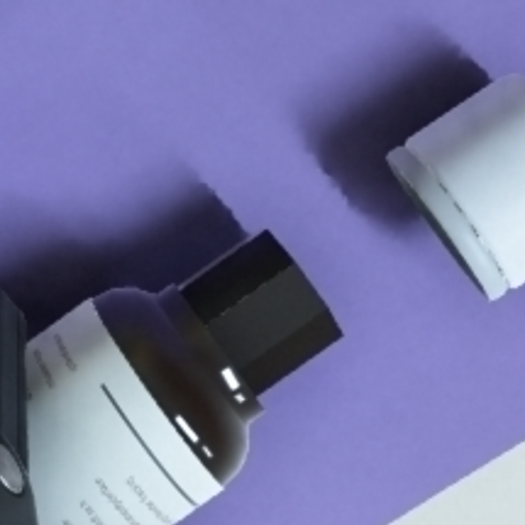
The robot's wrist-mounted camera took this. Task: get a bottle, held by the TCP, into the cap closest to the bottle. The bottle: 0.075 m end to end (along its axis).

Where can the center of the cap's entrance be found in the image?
[436, 227]

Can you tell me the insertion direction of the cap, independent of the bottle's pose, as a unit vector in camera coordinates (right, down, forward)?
[0.80, -0.57, -0.19]

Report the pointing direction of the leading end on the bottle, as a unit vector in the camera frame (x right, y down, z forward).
[0.81, -0.58, -0.03]

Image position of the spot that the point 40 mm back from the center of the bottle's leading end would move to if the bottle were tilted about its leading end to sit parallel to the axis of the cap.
[41, 452]

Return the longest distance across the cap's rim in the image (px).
162 px

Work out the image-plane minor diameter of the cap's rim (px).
9 px

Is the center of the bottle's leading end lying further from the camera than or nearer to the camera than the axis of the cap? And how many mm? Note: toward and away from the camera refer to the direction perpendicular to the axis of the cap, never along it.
Unclear from this view: probably between 19 mm nearer and 2 mm further. A closer look or another angle would help.

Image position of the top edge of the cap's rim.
[390, 162]

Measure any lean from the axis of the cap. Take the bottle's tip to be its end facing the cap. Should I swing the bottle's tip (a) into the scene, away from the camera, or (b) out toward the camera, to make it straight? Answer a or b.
b

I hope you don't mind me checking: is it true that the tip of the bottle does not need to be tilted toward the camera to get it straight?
No

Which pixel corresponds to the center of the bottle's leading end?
[301, 280]

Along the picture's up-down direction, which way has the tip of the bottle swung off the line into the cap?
Upward

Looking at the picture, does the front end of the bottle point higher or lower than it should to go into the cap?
higher

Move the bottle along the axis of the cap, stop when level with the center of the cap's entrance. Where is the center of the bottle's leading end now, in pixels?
[419, 201]

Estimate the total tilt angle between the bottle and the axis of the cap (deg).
10°
